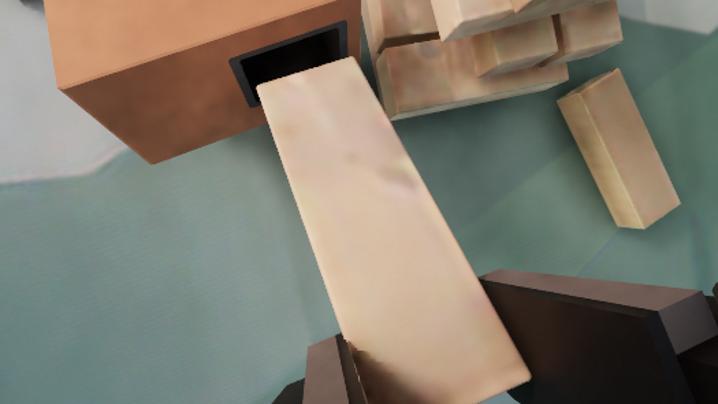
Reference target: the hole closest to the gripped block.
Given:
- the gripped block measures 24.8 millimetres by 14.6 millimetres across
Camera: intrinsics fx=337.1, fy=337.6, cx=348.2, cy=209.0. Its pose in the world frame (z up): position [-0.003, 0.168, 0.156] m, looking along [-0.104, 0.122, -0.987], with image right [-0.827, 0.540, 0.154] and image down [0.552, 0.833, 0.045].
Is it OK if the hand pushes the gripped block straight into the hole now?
No. Tilt the gripped block's back end 6 degrees further from the camera, pivoting on its leading end. Move the gripped block 0.7 mm to the left. Then guide it straight in.
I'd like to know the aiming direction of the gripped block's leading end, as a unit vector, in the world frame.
[-0.21, -0.84, -0.51]
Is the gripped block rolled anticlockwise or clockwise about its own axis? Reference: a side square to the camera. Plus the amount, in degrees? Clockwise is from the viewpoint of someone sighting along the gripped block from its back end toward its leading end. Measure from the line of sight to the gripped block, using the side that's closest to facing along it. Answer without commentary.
clockwise, 10 degrees
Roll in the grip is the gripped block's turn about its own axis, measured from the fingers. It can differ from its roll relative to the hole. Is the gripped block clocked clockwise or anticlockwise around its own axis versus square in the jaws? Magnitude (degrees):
anticlockwise, 1 degree
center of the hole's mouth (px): (294, 67)
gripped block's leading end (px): (309, 91)
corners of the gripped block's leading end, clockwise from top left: (254, 84), (353, 53), (355, 98), (270, 125)
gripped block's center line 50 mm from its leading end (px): (388, 268)
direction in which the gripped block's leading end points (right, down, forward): [-0.36, -0.84, 0.42]
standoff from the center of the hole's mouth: 9.1 mm
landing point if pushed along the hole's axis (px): (297, 66)
